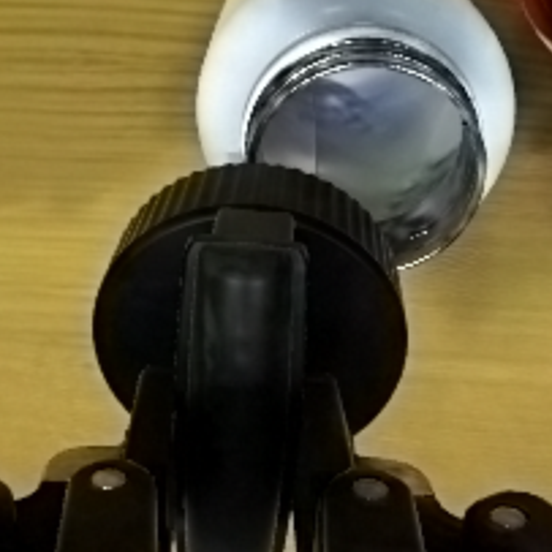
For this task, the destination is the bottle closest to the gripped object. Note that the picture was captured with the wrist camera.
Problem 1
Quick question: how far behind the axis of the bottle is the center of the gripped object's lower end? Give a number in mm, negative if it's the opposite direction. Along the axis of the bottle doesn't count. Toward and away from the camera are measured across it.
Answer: +20.9
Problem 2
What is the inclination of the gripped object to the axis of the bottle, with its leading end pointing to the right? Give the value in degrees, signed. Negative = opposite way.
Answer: 0
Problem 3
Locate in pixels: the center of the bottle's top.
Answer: [367, 175]
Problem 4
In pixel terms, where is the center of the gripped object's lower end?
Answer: [254, 294]
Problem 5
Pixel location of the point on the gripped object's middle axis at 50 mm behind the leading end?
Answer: [237, 437]
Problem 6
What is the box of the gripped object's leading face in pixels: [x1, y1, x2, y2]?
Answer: [112, 161, 399, 405]
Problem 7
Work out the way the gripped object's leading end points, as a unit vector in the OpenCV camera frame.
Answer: [0.07, -0.56, 0.83]
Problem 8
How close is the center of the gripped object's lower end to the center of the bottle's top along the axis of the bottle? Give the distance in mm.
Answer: 20.1 mm
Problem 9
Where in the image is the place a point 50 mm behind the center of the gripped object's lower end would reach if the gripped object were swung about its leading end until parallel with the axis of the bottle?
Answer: [239, 442]
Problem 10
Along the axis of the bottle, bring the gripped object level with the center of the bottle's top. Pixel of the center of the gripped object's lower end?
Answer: [259, 250]
